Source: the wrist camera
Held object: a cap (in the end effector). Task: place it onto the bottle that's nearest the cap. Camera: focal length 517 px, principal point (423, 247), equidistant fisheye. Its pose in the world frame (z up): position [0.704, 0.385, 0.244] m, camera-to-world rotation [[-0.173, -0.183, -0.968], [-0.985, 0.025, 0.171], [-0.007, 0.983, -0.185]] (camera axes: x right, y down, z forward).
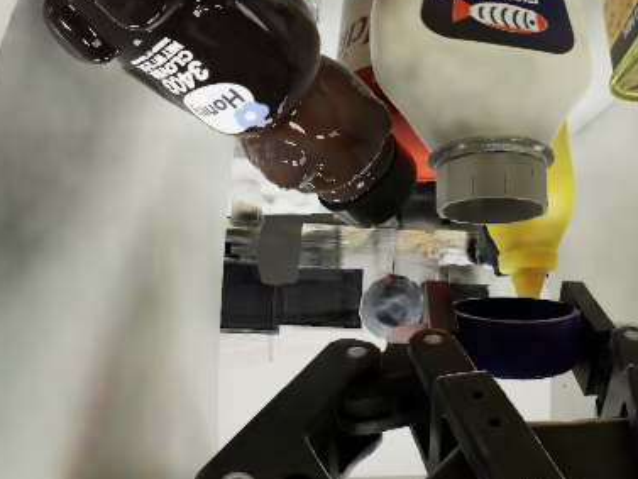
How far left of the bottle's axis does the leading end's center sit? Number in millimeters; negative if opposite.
-6
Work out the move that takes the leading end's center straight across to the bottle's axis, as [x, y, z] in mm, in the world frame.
[0.1, 5.9, 0.0]
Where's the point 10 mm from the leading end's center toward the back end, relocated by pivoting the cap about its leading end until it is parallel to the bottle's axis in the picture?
(513, 339)
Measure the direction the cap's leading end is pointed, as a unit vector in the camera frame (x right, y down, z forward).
[0.02, -1.00, -0.08]
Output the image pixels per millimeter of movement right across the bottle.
3.2
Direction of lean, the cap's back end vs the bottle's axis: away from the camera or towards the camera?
Away
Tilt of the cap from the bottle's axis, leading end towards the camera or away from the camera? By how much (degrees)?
15 deg towards
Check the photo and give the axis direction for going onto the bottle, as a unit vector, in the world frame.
[0.00, 0.00, -1.00]
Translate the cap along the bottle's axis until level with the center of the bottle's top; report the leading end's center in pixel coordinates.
(511, 211)
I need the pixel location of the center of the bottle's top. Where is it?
(492, 212)
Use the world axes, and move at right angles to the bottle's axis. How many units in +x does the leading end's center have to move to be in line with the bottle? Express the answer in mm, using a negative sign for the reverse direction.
0
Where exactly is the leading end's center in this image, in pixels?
(513, 306)
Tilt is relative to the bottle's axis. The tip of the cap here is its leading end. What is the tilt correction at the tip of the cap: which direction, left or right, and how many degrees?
Left, 3°
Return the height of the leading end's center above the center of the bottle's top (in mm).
29
